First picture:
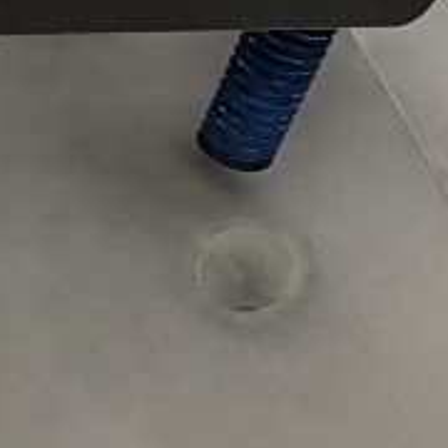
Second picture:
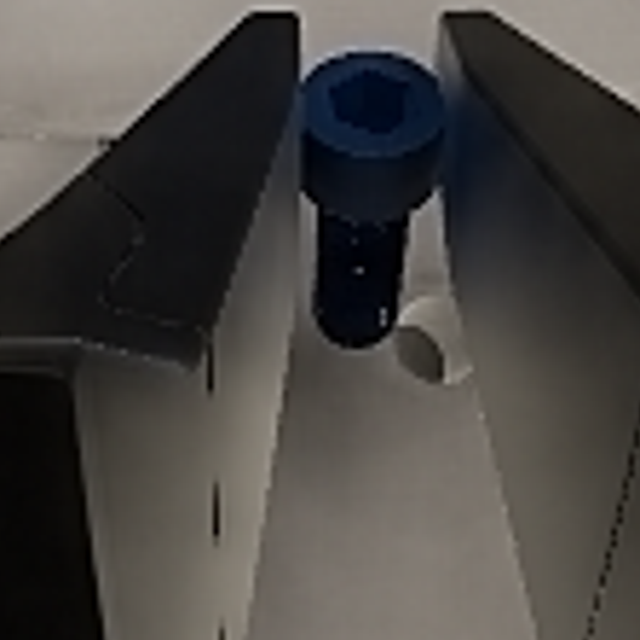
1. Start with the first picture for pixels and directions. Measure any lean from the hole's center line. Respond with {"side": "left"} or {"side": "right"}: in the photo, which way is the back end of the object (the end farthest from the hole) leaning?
{"side": "right"}

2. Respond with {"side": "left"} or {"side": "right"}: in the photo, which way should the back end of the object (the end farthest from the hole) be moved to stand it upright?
{"side": "left"}

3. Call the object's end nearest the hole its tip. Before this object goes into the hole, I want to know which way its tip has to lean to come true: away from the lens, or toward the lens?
Away from the lens

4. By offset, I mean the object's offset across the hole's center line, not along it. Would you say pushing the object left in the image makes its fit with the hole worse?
Yes

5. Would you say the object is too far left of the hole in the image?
Yes

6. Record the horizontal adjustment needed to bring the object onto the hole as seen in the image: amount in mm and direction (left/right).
1 mm right

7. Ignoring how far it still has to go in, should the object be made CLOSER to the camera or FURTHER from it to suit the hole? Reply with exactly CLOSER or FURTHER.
CLOSER

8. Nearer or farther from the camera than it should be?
farther
